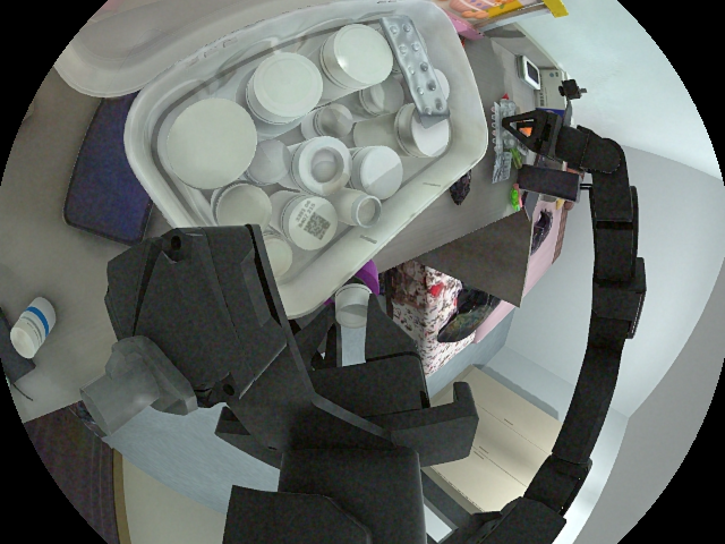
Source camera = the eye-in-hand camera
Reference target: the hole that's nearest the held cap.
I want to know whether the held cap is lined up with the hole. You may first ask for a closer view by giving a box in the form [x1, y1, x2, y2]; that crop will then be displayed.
[290, 240, 410, 360]
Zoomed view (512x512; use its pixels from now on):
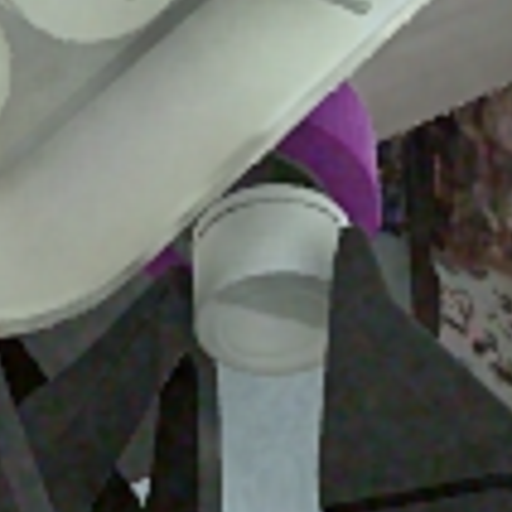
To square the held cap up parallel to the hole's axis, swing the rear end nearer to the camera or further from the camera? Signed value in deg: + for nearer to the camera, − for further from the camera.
+5
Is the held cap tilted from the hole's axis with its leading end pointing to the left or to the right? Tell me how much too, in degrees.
Left, 4°
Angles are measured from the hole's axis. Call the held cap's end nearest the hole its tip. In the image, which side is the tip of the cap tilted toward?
Left
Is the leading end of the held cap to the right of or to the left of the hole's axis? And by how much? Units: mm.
Right, 4.6 mm
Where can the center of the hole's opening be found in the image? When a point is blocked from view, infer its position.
[246, 217]
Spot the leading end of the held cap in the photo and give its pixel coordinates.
[272, 243]
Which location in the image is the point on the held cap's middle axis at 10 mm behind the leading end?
[275, 289]
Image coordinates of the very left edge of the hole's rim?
[165, 213]
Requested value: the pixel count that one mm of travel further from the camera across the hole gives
4.6
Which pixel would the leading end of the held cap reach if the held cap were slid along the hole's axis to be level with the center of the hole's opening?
[273, 218]
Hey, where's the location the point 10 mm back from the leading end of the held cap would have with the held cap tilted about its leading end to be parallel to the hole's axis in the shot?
[271, 285]
